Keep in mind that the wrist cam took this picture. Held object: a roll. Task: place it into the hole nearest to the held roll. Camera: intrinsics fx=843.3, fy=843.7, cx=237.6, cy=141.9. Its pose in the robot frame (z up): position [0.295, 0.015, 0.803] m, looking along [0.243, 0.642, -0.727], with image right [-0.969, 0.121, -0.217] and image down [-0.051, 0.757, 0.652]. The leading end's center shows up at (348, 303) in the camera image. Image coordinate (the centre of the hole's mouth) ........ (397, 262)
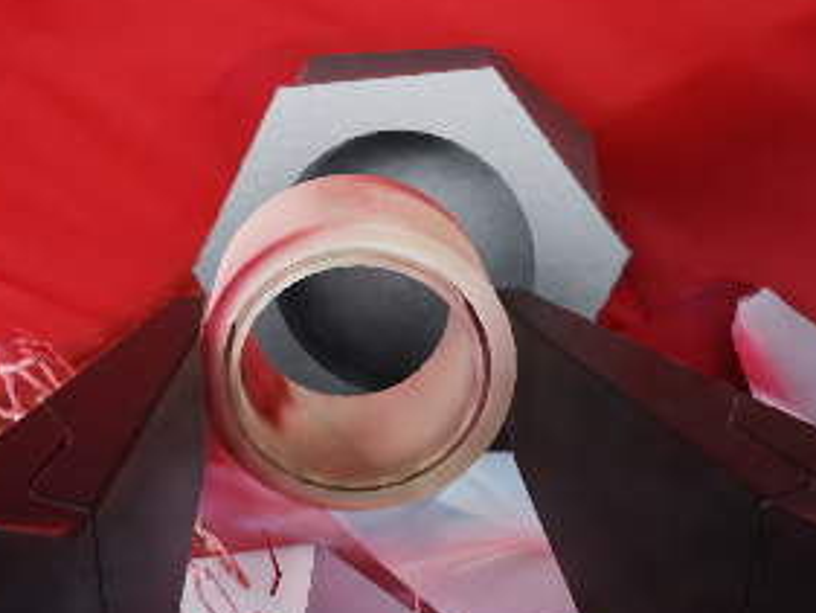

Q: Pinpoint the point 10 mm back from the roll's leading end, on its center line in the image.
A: (352, 340)

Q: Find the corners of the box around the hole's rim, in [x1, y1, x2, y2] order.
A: [269, 129, 535, 396]

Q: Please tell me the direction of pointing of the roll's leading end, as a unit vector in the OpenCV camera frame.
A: [0.07, -0.27, 0.96]

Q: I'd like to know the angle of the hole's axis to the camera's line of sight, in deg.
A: 8

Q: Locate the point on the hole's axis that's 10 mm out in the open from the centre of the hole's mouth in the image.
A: (392, 272)

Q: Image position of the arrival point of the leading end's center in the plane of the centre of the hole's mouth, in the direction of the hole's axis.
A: (354, 294)

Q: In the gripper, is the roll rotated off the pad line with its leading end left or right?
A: right

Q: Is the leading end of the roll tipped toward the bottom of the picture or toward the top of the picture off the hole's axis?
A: up

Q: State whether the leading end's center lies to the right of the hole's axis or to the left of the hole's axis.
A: left

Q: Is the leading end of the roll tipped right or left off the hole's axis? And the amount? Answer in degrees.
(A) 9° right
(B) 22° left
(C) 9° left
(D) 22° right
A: C

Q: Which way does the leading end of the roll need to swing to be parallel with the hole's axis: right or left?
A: right

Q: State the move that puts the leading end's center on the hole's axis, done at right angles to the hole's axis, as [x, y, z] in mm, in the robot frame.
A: [-5.8, -3.7, -3.3]

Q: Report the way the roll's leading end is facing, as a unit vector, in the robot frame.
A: [0.18, 0.42, -0.89]

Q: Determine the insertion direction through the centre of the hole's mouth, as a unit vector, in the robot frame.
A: [0.00, 0.66, -0.75]

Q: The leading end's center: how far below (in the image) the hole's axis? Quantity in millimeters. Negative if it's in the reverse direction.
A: +4.7

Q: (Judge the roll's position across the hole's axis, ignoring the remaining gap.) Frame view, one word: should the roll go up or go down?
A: up

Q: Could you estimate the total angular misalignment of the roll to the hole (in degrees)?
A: 19
